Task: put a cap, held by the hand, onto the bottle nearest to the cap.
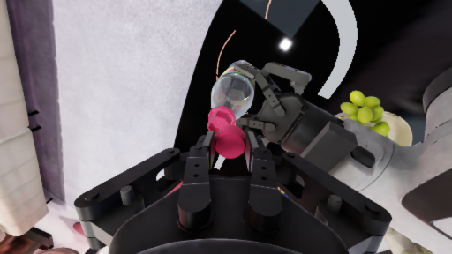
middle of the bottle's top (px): (218, 126)
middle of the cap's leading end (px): (230, 138)
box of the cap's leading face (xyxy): [215, 124, 245, 150]
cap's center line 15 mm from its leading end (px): (230, 146)
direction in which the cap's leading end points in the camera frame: [0.04, -0.43, 0.90]
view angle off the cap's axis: 30°
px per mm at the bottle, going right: 1.0
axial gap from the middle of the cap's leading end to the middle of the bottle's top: 6.6 mm
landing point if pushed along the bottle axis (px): (231, 134)
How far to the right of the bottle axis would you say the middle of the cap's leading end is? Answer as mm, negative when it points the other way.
+15.5
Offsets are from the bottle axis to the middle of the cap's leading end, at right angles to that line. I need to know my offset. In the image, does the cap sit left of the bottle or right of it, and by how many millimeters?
Right of it, 15.5 mm
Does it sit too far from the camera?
Yes.
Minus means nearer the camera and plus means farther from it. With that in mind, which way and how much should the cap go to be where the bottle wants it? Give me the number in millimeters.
-3.9 mm
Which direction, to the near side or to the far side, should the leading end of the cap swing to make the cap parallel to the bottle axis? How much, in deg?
near side, 8°
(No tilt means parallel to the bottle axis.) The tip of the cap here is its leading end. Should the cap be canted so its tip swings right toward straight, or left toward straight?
Right
